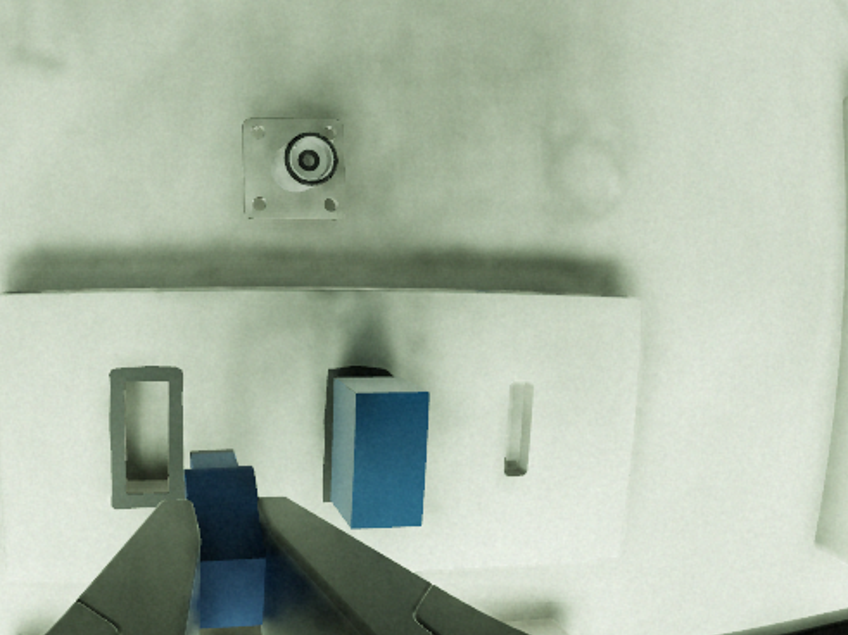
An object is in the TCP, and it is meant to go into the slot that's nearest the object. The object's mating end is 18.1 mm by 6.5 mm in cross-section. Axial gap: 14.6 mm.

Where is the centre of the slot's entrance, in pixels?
[146, 438]

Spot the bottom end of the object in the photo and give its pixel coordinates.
[212, 505]

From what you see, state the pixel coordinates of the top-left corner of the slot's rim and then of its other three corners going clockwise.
[123, 381], [169, 380], [169, 494], [125, 494]

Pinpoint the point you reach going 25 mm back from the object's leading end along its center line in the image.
[230, 591]

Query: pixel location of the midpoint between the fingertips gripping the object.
[215, 535]

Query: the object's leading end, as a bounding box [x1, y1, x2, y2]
[189, 448, 233, 559]

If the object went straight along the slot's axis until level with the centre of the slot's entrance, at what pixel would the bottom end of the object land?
[206, 480]

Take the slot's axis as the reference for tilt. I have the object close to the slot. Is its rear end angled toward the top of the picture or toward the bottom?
Bottom

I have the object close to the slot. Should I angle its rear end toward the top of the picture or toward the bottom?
Top

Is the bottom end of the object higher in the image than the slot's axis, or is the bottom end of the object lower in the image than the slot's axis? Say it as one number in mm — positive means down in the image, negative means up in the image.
7.1
